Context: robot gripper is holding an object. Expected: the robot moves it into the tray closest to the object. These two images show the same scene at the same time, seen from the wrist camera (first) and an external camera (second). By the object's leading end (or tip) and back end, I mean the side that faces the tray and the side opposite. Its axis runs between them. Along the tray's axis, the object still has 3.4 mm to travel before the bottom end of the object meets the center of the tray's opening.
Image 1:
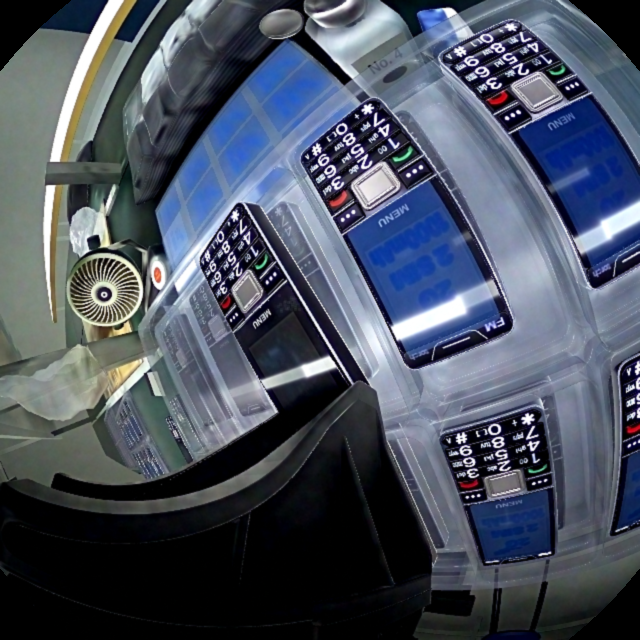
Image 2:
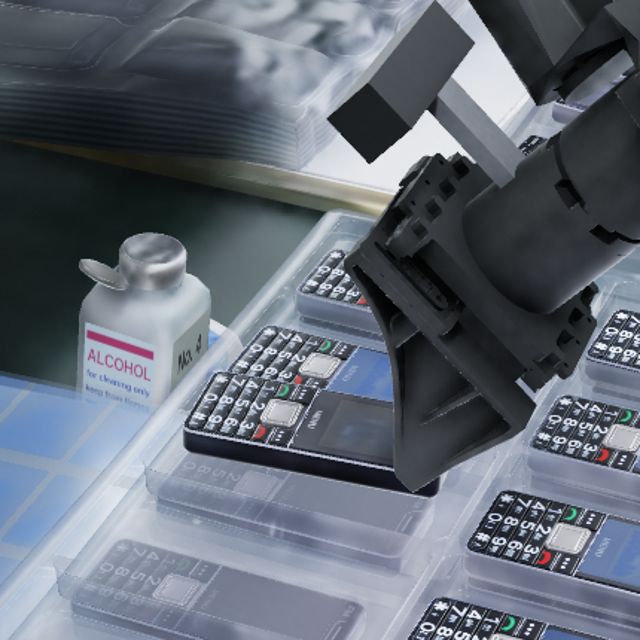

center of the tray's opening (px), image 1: (288, 317)
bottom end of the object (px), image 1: (285, 319)
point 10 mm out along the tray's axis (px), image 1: (275, 321)
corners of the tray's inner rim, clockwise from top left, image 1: (284, 158), (418, 423), (296, 446), (204, 246)
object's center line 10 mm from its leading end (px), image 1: (271, 323)
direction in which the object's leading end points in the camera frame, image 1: [0.54, -0.22, 0.81]
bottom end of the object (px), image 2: (322, 448)
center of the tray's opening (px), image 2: (321, 454)
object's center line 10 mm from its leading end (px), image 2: (323, 429)
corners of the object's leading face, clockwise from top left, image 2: (216, 396), (461, 441), (434, 502), (181, 454)
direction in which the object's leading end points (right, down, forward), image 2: [-0.04, 0.85, 0.52]
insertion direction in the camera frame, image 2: [-0.03, 0.86, 0.51]
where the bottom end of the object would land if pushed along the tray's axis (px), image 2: (322, 454)
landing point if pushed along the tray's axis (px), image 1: (289, 318)
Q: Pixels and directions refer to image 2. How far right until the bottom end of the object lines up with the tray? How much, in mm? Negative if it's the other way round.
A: -1
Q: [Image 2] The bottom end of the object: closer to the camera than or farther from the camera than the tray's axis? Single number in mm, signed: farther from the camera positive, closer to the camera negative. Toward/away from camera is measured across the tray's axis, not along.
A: 0
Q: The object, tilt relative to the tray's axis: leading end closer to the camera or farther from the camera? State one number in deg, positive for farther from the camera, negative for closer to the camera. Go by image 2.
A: 1
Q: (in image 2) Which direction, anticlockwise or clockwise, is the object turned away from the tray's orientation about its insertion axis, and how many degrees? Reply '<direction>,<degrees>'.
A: anticlockwise,6
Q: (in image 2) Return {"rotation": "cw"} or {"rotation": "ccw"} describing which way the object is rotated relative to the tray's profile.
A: {"rotation": "ccw"}
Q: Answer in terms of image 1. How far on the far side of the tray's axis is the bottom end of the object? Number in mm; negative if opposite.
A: -1
